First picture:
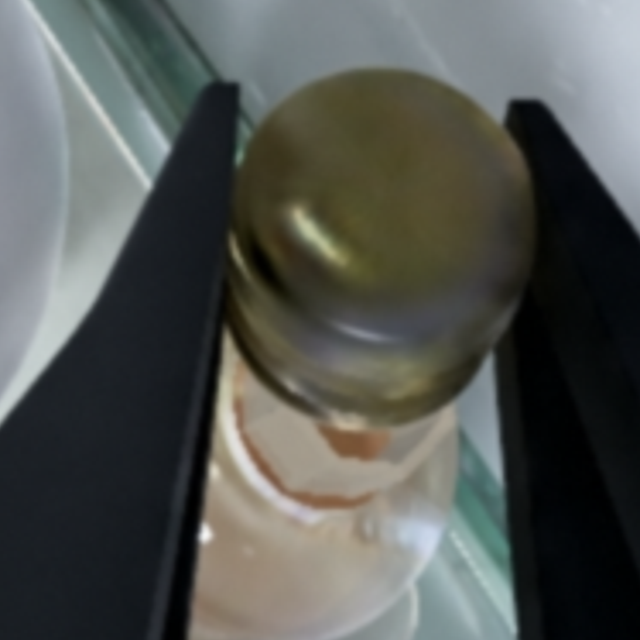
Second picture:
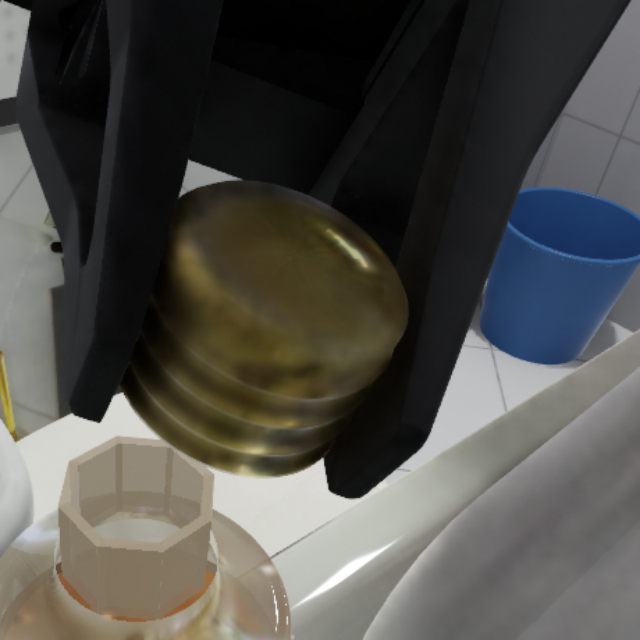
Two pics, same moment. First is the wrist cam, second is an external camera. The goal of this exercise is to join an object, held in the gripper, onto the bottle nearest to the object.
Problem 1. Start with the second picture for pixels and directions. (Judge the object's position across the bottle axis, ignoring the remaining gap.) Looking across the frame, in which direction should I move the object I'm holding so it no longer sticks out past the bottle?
To the left.
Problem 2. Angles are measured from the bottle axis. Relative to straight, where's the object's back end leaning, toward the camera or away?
It's leaning toward the camera.
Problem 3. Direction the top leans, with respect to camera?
Toward the camera.
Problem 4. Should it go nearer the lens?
No
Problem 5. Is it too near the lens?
Yes
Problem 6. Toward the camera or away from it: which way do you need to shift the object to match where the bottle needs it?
Away
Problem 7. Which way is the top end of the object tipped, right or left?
It's tipped right.
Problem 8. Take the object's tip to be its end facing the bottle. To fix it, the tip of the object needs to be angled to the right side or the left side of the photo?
It needs to be angled to the right side.
